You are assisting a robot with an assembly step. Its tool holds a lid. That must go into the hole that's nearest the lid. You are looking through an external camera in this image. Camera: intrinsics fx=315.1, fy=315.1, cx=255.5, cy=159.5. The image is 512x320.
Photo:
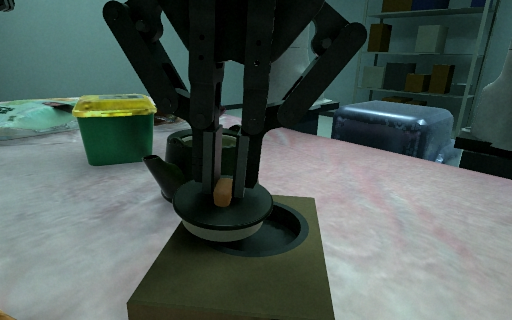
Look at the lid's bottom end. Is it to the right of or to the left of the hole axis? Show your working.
Leading end at (223, 216), hole at (251, 222)
Gap along the axis ≈ 4.0 mm
Pushed straight in, it lands at (223, 222)
Its miss has a component of 28.8 px to the left
Scale that way ≈ 1.63 px/mm
Offset = 28.8 / 1.63 = 17.7 mm
Answer: Left
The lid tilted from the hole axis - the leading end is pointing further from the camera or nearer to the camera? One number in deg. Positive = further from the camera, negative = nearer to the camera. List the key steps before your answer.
If it were straight, the lid would be seen about 61° from end-on
It's seen about 56° from end-on
Its top leans 61 - 56 = 5° nearer to the camera, so its leading end points further from the camera
Answer: 5
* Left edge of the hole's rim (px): (202, 222)
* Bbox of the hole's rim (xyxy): [202, 201, 300, 251]
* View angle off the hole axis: 60°
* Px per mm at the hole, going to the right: 1.6
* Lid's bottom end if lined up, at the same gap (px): (252, 217)
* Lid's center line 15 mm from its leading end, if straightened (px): (223, 194)
